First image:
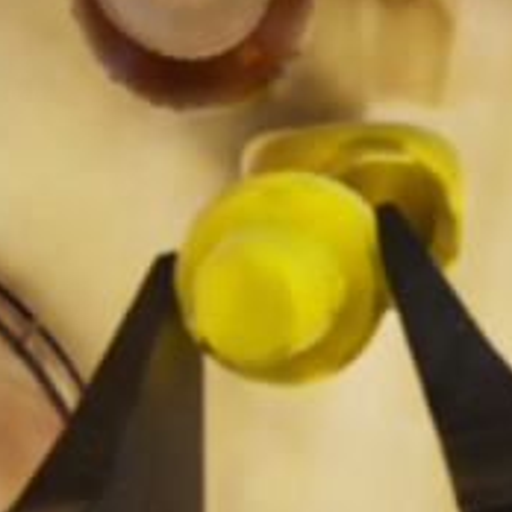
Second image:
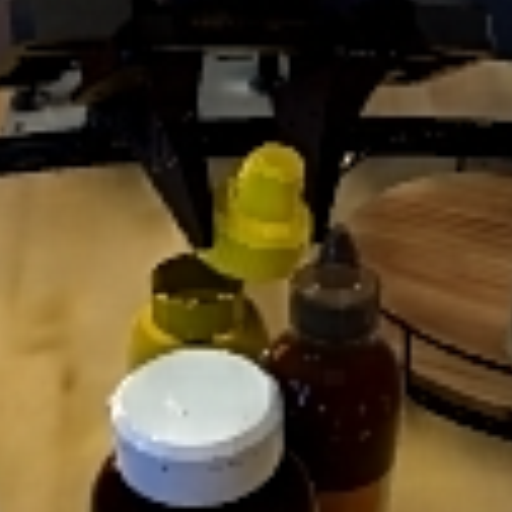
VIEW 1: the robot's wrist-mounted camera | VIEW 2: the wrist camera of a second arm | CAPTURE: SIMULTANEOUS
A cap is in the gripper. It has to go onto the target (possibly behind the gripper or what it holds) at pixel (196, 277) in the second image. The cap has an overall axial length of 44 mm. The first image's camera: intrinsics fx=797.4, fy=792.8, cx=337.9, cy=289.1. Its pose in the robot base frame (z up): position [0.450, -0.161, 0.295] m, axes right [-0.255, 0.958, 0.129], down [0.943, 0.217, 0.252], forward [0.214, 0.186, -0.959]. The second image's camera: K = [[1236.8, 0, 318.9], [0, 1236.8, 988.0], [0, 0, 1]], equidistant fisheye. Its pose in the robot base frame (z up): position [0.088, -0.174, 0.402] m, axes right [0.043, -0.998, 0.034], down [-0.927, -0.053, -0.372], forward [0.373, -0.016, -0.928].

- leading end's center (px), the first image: x=294, y=271
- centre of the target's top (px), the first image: x=383, y=234
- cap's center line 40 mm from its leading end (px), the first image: x=250, y=304
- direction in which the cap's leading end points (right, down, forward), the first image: [0.12, -0.16, 0.98]
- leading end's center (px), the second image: x=247, y=248
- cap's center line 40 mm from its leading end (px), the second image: x=277, y=164
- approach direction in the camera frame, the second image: [-0.03, 0.37, 0.93]
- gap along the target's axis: 6.7 mm
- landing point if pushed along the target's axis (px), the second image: x=247, y=262
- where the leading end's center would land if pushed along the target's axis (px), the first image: x=292, y=264
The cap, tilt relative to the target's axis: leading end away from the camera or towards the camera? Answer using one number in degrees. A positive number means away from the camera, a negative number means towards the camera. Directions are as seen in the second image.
4
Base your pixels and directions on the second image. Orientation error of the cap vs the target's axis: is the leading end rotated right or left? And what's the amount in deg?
left, 15°
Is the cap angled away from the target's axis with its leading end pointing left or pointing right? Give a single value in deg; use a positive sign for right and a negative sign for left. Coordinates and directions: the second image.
-15
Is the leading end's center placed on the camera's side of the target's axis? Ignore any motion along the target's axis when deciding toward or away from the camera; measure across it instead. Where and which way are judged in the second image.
no
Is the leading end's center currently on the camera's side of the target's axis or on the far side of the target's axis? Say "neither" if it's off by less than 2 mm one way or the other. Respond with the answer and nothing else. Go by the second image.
far side
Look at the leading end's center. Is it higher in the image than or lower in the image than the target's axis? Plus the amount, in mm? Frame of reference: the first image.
lower, 6.0 mm
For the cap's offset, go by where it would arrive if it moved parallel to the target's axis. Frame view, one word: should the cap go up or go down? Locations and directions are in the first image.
up
